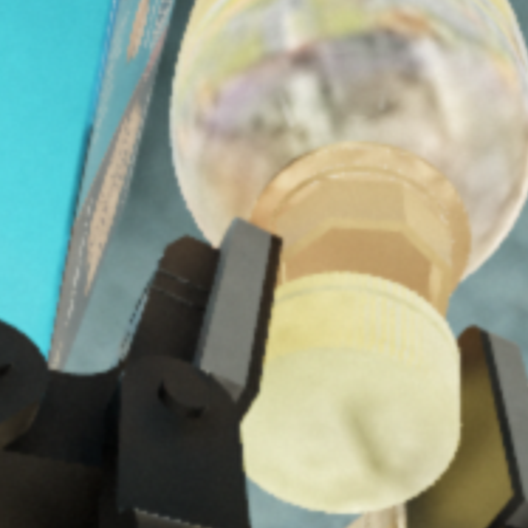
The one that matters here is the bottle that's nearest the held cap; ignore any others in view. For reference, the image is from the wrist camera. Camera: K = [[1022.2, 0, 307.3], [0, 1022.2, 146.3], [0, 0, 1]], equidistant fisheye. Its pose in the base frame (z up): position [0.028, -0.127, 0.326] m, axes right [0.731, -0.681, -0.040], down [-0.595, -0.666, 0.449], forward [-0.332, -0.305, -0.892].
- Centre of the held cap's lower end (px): (345, 364)
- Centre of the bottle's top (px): (360, 295)
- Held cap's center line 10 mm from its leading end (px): (340, 415)
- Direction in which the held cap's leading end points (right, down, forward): [0.09, -0.46, 0.88]
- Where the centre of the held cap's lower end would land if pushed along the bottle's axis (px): (345, 349)
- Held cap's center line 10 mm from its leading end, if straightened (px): (344, 414)
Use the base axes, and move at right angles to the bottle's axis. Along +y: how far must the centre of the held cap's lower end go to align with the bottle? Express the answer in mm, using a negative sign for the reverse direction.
5.4
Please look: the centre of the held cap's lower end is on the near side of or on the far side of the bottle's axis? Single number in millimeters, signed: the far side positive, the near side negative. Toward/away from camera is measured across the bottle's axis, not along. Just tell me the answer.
9.1
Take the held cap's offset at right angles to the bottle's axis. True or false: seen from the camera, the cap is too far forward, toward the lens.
False
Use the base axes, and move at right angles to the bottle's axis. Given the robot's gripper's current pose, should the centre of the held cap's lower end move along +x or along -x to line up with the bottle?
+x
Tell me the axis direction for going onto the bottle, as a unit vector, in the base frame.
[0.00, 0.00, -1.00]
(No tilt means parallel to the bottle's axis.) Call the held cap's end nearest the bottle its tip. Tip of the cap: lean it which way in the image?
Left
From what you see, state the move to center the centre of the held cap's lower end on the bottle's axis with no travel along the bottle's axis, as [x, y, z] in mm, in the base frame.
[7.5, 5.4, 0.0]
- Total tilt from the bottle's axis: 2.9°
